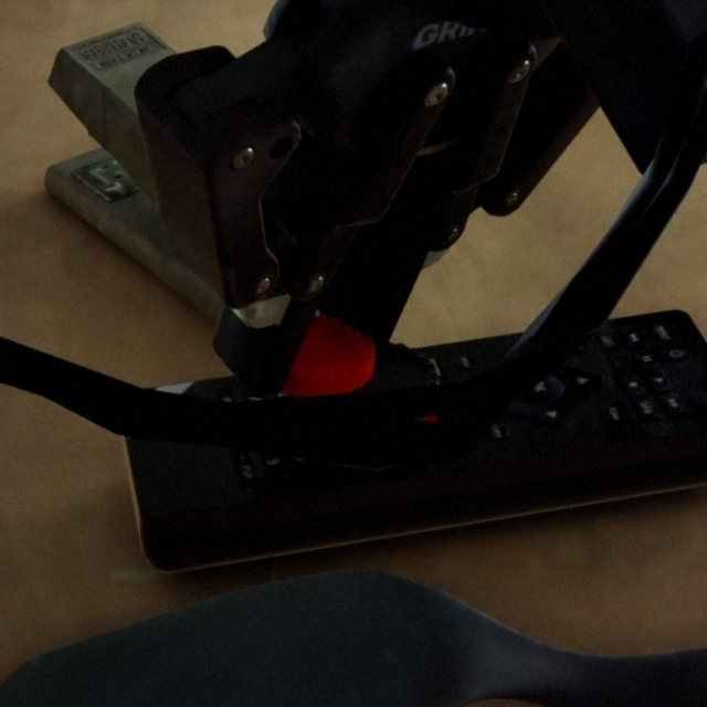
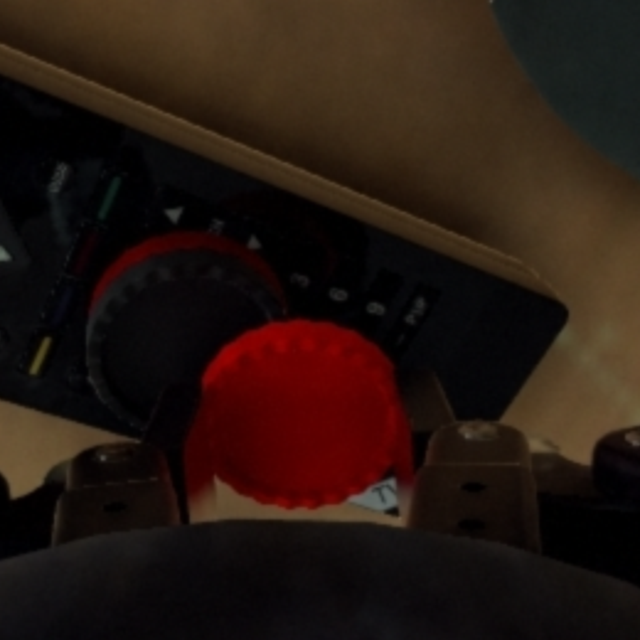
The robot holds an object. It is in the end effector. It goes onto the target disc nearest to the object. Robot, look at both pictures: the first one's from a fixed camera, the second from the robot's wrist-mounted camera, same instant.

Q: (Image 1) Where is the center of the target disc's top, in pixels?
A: [374, 376]
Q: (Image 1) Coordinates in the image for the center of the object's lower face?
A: [307, 365]
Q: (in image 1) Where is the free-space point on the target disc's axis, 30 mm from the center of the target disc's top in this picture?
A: [371, 277]
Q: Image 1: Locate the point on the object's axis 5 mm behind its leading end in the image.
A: [309, 348]
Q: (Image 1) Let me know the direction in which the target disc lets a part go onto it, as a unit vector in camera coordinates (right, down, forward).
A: [0.03, 0.82, 0.58]
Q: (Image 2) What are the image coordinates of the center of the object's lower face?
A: [300, 406]
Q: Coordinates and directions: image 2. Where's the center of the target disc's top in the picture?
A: [191, 357]
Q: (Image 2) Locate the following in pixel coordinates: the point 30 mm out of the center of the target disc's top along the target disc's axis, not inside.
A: [210, 471]
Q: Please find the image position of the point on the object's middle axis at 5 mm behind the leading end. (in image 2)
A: [301, 424]
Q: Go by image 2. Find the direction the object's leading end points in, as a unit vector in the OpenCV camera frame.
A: [-0.02, -0.59, 0.81]
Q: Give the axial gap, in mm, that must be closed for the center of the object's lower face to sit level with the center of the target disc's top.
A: 8 mm
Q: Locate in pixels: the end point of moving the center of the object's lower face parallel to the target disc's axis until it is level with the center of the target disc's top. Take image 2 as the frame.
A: [292, 379]
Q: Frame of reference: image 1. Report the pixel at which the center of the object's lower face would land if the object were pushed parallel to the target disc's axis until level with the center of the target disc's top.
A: [309, 390]
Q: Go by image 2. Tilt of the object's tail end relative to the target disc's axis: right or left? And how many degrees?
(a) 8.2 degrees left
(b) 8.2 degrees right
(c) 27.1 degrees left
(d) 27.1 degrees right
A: a
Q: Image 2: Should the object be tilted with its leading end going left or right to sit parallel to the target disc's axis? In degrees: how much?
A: Left, 8.2 degrees
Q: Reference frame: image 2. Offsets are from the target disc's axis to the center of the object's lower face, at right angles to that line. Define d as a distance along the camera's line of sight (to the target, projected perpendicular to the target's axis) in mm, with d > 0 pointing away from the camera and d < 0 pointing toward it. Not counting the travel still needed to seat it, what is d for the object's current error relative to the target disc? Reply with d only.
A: 9
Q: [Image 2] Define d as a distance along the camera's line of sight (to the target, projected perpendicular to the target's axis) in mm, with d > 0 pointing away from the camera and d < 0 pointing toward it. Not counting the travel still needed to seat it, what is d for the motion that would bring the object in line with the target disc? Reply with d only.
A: -9
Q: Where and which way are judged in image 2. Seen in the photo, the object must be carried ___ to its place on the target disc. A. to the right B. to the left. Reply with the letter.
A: B
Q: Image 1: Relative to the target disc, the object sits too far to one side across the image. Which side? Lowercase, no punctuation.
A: left
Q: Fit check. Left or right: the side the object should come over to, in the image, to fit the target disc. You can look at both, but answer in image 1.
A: Right
